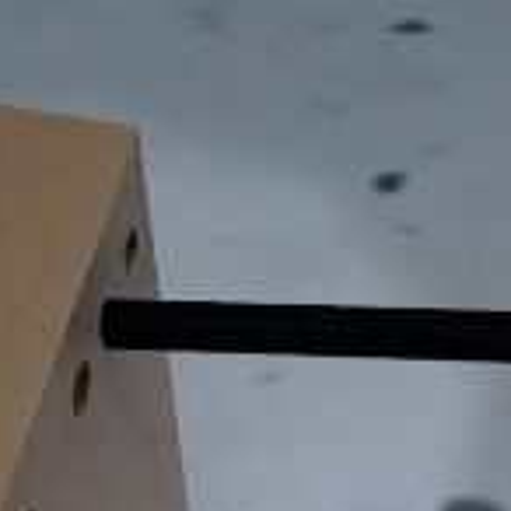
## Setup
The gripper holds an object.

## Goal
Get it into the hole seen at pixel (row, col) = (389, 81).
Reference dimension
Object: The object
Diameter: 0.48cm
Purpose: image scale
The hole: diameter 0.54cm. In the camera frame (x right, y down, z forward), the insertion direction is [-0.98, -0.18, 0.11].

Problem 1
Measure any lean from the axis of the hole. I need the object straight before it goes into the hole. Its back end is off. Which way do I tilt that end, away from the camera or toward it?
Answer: Away from the camera.
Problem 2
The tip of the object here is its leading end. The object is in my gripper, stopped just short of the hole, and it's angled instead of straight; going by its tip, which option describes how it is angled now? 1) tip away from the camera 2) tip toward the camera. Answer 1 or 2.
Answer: 1
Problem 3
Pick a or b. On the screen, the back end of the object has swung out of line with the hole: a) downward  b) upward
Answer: b
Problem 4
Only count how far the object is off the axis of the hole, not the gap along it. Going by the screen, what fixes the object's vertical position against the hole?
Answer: Bring it lower
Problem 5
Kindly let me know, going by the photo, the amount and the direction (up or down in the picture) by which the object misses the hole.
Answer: Up, 7 mm
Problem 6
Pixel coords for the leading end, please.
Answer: (108, 323)
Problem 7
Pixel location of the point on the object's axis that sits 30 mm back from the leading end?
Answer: (419, 334)
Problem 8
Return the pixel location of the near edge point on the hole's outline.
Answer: (73, 388)
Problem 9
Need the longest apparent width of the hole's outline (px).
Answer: 58 px
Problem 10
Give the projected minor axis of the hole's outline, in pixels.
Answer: 15 px
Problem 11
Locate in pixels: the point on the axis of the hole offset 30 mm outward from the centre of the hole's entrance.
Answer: (387, 442)
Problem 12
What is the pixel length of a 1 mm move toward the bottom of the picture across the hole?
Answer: 10.5
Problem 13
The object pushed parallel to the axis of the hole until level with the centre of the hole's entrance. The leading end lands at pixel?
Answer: (86, 320)
